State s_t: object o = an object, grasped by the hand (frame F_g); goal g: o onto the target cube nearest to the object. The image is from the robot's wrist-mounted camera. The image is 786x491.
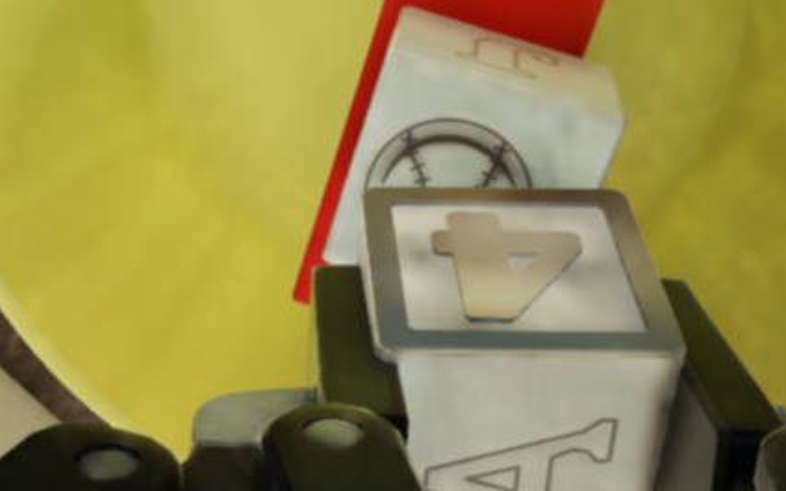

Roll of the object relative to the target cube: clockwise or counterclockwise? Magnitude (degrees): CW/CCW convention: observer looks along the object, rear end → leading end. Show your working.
Across its leading end, its midline runs from (354, 298) to (607, 299)
Matched to the target cube, that would run from (359, 272) to (599, 324)
So it's rolled about 14° counterclockwise
Final answer: counterclockwise, 14°
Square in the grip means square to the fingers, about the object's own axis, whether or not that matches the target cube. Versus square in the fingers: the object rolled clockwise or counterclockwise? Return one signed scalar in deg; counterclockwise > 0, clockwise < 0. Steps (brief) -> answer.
Across its leading end, its midline runs from (354, 298) to (607, 299)
Square in the fingers, that would run from (354, 293) to (606, 303)
So it's rolled about 3° counterclockwise
Final answer: 3
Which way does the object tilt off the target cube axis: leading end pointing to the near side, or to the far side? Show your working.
Leading end at (480, 298)
30 mm back along its center line: (520, 468)
If it were straight, that would be at (475, 407)
The difference has a component of 61.6 px to the far side
At about 9.21 px/mm, that's 61.6 / 9.21 = 6.7 mm
Its rear end leans asin(6.7 / 30) = 13° that way, so its leading end points to the near side
Final answer: near side
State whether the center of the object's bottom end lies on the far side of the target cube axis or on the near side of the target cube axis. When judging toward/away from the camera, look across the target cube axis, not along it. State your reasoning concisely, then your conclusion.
Leading end at (480, 298), target cube at (468, 194)
Gap along the axis ≈ 16.6 mm
Pushed straight on, it lands at (483, 252)
Its miss has a component of 56.7 px to the far side
Scale that way ≈ 7.58 px/mm
Offset = 56.7 / 7.58 = 7.5 mm
Final answer: far side
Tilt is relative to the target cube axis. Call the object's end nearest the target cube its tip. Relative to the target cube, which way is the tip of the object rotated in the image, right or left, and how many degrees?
Left, 9 degrees
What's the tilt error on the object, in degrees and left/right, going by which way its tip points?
9° left
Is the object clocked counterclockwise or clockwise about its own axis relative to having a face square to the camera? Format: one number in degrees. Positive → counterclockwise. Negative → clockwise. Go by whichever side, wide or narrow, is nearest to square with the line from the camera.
-16
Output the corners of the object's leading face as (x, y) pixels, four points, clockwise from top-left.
(359, 184), (625, 185), (591, 402), (349, 402)
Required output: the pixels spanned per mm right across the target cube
8.1
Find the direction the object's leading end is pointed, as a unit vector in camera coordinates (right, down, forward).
[0.01, -0.53, 0.85]
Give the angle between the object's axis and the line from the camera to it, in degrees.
35°
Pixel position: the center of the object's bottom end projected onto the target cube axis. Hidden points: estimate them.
(464, 236)
